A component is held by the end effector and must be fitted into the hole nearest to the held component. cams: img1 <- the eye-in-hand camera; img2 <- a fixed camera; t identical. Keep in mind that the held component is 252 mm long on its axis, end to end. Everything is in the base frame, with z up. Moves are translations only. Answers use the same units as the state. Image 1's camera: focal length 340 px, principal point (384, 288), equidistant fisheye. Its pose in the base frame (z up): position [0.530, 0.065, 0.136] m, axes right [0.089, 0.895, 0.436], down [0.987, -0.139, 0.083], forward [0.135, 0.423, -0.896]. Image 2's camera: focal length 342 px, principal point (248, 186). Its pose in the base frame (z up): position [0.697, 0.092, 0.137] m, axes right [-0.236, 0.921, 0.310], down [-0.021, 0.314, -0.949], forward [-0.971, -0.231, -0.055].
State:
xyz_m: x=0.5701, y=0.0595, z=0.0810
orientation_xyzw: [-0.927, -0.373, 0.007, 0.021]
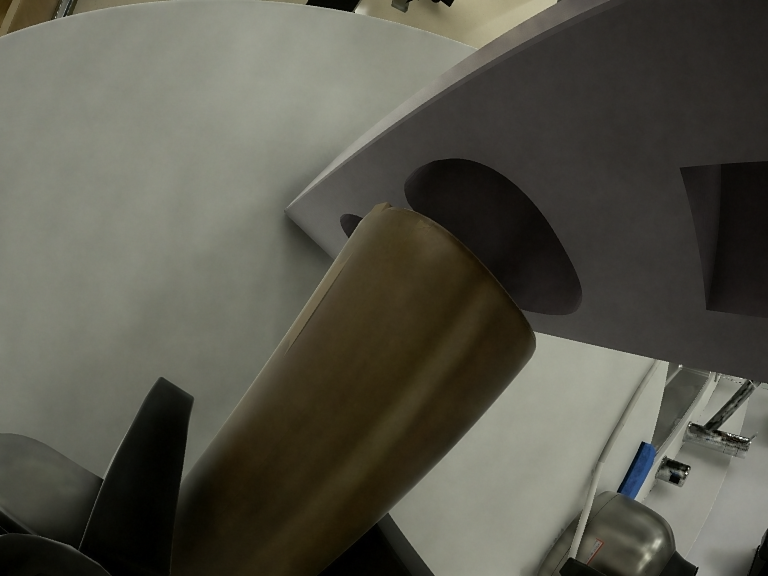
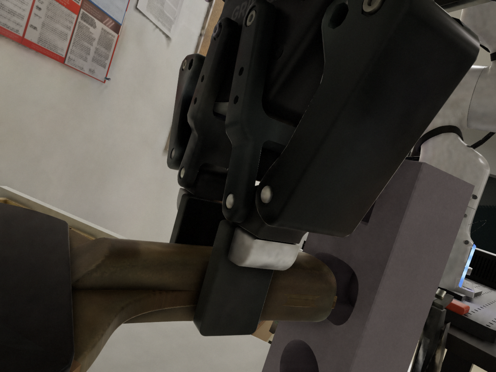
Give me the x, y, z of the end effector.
x=0.5701, y=0.0595, z=0.0810
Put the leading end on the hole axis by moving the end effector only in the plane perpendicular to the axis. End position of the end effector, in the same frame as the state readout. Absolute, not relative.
x=0.5713, y=0.0606, z=0.0819
